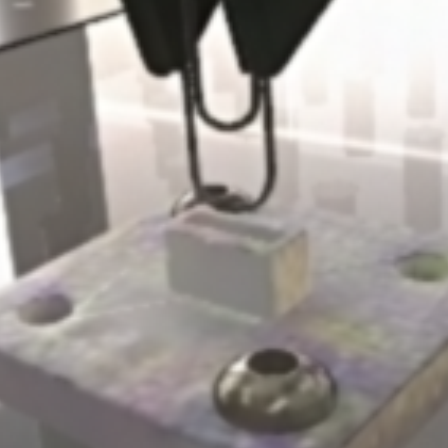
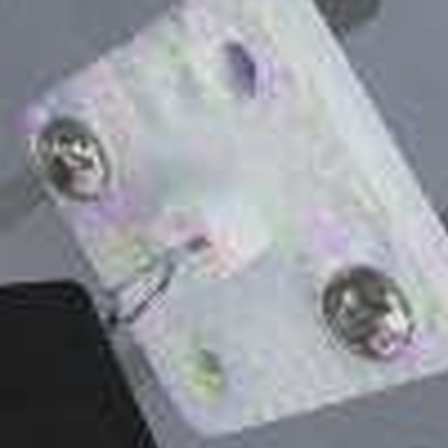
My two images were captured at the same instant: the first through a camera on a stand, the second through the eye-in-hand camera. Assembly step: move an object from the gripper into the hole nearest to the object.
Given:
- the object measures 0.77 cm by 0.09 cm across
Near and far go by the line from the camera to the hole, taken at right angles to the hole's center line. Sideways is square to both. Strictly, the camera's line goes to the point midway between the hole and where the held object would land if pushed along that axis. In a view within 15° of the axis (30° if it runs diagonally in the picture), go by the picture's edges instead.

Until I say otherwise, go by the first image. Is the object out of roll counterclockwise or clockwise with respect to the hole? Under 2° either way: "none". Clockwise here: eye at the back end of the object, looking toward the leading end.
Counterclockwise
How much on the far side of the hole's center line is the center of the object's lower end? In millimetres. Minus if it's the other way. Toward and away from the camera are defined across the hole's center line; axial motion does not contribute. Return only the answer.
1
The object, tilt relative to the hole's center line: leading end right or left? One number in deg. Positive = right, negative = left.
0
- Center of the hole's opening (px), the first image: (232, 226)
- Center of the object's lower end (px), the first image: (235, 214)
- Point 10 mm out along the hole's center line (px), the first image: (225, 119)
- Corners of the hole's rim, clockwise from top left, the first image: (182, 220), (197, 212), (285, 233), (270, 242)
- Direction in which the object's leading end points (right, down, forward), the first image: [0.11, 0.93, 0.35]
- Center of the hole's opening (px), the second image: (176, 258)
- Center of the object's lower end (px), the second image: (174, 268)
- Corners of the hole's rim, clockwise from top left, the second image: (139, 262), (202, 232), (214, 254), (151, 282)
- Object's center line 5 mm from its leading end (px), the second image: (139, 293)
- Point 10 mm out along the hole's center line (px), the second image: (104, 308)
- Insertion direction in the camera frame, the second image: [0.61, -0.38, 0.70]
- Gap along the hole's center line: 1 mm
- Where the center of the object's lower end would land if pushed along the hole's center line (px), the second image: (180, 264)
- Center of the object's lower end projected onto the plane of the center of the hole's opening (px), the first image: (236, 223)
